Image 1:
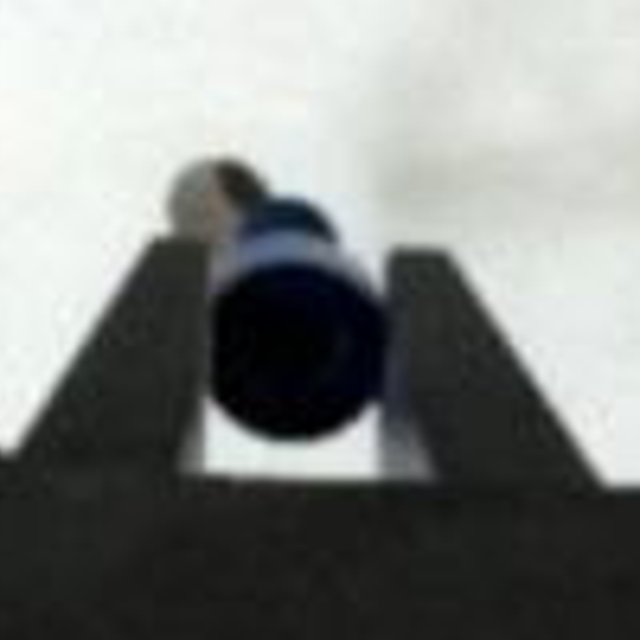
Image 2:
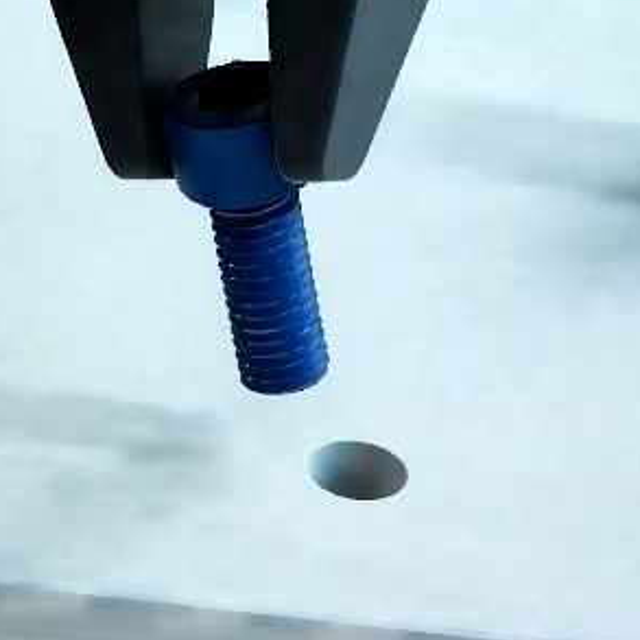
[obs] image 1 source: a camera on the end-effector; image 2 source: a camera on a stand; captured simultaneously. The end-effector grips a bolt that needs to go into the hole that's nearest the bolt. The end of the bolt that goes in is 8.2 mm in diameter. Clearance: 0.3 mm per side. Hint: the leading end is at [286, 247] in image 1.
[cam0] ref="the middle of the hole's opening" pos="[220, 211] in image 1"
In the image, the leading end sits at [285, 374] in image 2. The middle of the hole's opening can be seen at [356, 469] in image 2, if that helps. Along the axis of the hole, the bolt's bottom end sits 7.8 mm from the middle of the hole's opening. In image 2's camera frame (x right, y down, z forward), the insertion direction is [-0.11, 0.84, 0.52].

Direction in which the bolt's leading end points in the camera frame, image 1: [-0.06, -0.13, 0.99]
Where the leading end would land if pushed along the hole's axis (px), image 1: [311, 221]
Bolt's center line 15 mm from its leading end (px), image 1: [287, 297]
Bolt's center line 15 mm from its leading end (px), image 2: [259, 229]
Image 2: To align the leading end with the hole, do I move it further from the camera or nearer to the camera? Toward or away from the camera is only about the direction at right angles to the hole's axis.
Nearer
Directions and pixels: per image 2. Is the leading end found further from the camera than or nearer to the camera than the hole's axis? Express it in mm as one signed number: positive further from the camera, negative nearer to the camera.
1.7
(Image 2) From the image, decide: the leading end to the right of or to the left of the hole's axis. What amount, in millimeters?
7.5 mm left
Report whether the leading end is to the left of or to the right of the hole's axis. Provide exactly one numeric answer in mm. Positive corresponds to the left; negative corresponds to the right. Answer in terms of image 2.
7.5
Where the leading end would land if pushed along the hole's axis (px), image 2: [275, 446]
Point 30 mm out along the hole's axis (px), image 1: [94, 317]
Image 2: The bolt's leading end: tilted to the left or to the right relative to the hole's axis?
Right
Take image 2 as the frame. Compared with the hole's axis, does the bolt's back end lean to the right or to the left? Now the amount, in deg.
16 degrees left
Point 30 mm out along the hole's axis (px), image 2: [401, 185]
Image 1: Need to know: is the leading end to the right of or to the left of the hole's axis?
Right
